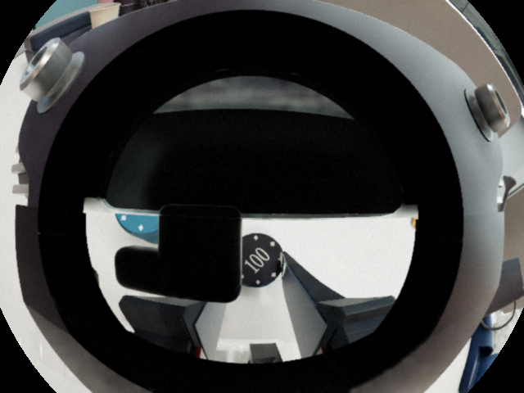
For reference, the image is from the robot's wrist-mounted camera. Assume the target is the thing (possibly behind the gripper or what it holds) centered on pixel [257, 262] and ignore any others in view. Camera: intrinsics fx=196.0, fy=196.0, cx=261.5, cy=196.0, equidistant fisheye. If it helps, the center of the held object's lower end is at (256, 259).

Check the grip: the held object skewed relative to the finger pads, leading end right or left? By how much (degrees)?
Hard to tell from this view: probably between 15° left and 41° right. A closer look or another angle would help.

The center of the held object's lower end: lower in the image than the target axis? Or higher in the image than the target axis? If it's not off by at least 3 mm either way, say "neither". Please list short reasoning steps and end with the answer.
Leading end at (256, 259), target at (257, 262)
Gap along the axis ≈ 9.5 mm
Pushed straight on, it lands at (252, 261)
Its miss has a component of 0.2 px up in the image
Scale that way ≈ 1.28 px/mm
Offset = 0.2 / 1.28 = 0.2 mm
Final answer: neither

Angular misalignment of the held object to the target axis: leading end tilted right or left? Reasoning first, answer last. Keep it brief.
Leading end at (256, 259)
10 mm back along its center line: (257, 262)
If it were straight, that would be at (261, 256)
The difference has a component of 3.5 px left
At about 1.44 px/mm, that's 3.5 / 1.44 = 2.4 mm
Its tail end leans asin(2.4 / 10) = 14° that way, so its leading end points right
Final answer: Right

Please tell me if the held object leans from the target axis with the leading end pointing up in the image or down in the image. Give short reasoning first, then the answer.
Leading end at (256, 259)
10 mm back along its center line: (257, 262)
If it were straight, that would be at (261, 256)
The difference has a component of 6.0 px down in the image
At about 1.46 px/mm, that's 6.0 / 1.46 = 4.1 mm
Its tail end leans asin(4.1 / 10) = 24° that way, so its leading end points up in the image
Final answer: Up
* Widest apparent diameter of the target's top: 50 px
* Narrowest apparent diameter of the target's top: 47 px
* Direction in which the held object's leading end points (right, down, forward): [-0.06, 0.10, 0.99]
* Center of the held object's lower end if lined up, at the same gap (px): (261, 260)
